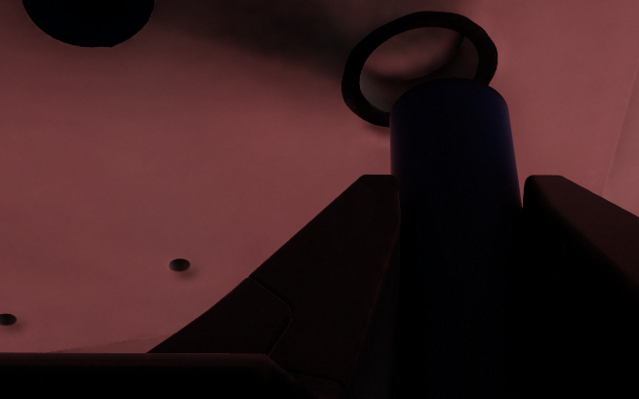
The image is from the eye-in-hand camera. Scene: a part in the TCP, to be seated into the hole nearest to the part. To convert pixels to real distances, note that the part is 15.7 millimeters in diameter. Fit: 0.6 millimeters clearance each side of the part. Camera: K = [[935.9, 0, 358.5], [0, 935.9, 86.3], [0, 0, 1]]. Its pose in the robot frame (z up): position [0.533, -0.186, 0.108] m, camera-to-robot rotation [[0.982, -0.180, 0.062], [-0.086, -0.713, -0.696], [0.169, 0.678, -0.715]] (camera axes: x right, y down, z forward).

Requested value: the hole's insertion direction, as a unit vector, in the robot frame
[0.00, 0.00, -1.00]

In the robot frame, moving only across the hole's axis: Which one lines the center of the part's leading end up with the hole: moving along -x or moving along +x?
-x

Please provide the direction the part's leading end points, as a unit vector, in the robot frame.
[0.18, 0.04, -0.98]

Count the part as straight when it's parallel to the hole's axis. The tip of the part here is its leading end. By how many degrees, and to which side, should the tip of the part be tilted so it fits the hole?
11° to the left

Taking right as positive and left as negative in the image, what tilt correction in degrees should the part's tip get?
-11°
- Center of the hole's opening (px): [420, 74]
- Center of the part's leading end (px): [448, 115]
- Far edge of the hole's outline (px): [433, 114]
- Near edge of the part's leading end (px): [436, 76]
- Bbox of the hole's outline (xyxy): [359, 26, 480, 117]
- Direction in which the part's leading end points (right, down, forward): [0.01, -0.73, 0.69]
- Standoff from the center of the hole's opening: 0.87 cm
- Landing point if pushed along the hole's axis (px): [434, 71]
